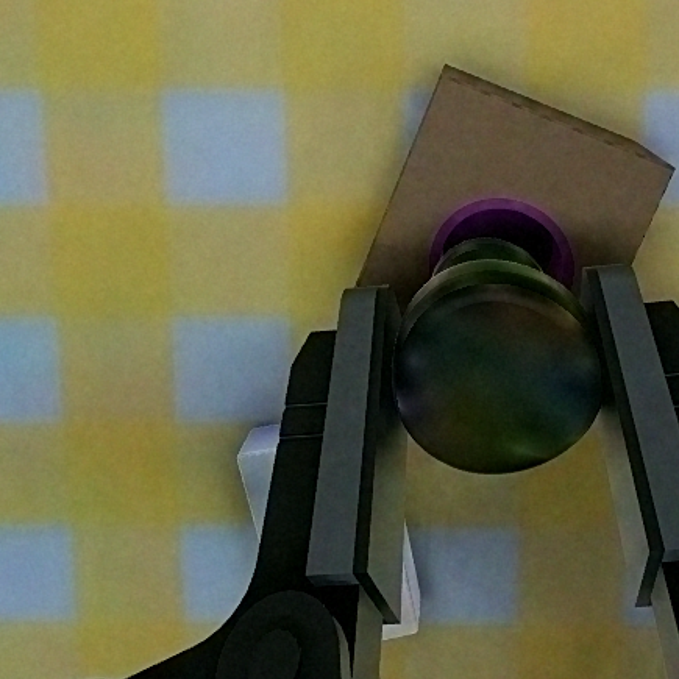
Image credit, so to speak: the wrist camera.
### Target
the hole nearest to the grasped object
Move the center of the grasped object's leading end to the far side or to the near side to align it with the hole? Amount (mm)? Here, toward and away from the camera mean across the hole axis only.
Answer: Near side, 1.1 mm
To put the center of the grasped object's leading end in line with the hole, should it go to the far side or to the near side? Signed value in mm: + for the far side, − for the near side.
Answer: -1.1
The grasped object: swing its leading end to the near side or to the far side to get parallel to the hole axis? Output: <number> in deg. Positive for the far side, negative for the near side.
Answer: +2
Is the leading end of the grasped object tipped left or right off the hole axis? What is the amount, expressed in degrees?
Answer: Right, 1°
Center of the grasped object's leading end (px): [488, 291]
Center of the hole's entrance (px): [501, 267]
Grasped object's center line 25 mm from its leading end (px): [492, 368]
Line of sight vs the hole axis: 21°
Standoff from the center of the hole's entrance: 7.7 mm
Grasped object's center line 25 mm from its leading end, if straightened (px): [496, 361]
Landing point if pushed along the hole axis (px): [487, 275]
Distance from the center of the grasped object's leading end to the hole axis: 3.1 mm
